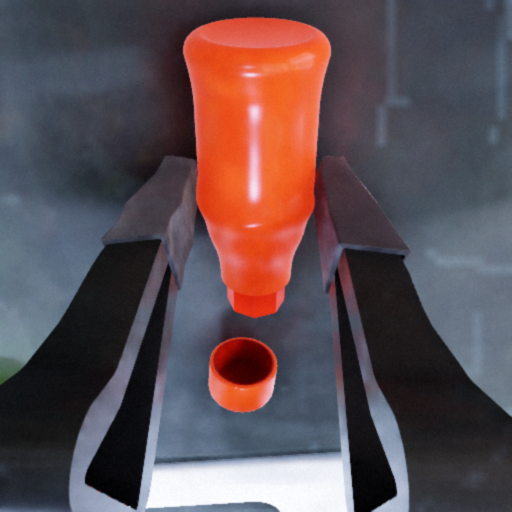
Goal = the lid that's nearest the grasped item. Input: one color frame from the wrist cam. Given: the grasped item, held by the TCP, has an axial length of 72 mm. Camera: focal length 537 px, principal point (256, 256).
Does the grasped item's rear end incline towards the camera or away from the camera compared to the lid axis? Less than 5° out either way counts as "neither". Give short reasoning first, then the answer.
Leading end at (255, 298)
50 mm back along its center line: (256, 131)
If it were straight, that would be at (275, 133)
The difference has a component of 0.9 px away from the camera
At about 1.85 px/mm, that's 0.9 / 1.85 = 0.5 mm
Its rear end leans asin(0.5 / 50) = 1° that way, so its leading end points towards the camera
=> neither
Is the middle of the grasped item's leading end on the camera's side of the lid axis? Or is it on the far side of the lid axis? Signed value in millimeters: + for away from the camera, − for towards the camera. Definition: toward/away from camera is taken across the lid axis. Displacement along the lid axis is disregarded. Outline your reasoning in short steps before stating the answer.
Leading end at (255, 298), lid at (243, 361)
Gap along the axis ≈ 21.4 mm
Pushed straight in, it lands at (249, 350)
Its miss has a component of 10.7 px away from the camera
Scale that way ≈ 2.48 px/mm
Offset = 10.7 / 2.48 = 4.3 mm
=> 4.3
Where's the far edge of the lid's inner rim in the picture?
(246, 340)
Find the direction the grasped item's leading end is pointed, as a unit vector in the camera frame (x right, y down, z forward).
[0.00, 0.81, 0.59]
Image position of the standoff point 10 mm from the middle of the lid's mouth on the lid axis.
(246, 337)
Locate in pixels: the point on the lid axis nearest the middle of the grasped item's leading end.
(249, 308)
